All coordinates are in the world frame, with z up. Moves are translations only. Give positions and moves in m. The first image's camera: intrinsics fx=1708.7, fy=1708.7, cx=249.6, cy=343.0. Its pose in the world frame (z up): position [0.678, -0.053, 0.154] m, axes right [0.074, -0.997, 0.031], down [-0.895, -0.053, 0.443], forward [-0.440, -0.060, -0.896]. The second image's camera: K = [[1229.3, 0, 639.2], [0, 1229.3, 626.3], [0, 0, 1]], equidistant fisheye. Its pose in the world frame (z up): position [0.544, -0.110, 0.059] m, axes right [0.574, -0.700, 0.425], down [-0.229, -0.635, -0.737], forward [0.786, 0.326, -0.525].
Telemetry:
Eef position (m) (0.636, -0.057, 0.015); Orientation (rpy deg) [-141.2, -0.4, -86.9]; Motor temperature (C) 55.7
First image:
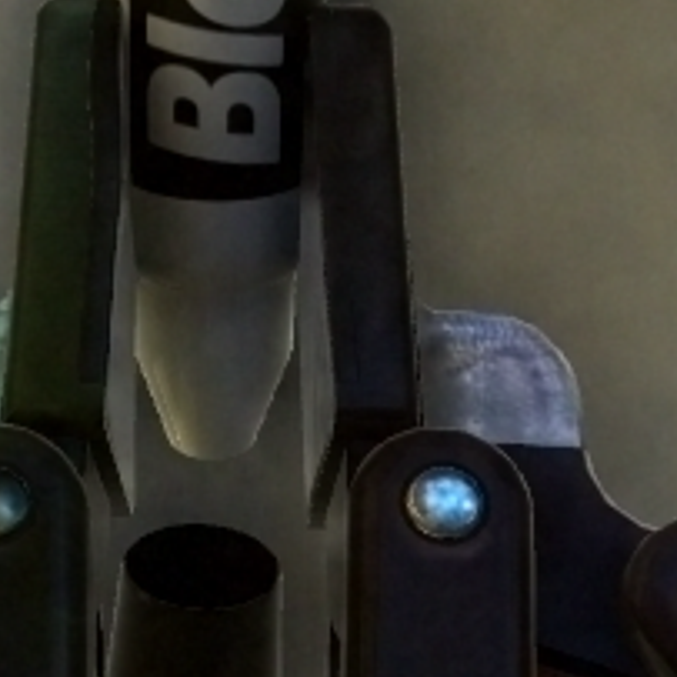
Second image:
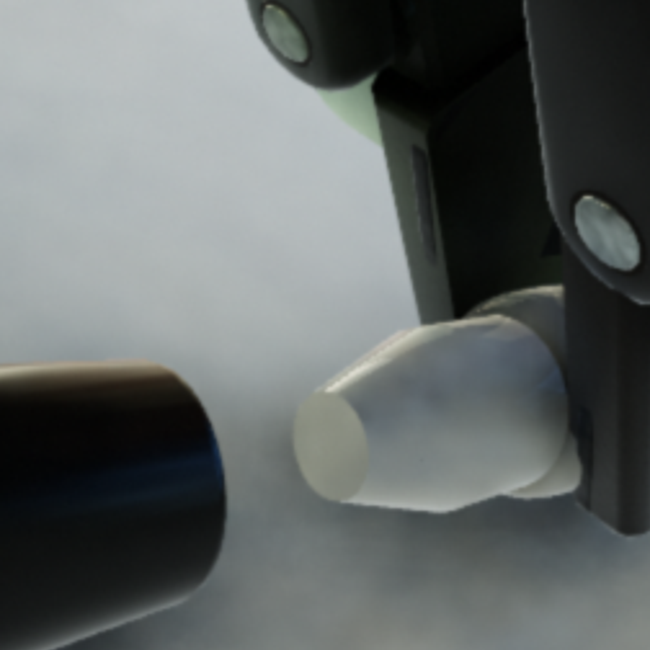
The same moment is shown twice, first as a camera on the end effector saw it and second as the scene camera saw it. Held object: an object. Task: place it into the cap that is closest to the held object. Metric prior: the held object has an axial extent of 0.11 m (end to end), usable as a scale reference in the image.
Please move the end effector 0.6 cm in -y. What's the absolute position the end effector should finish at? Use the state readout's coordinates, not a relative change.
(0.636, -0.063, 0.015)
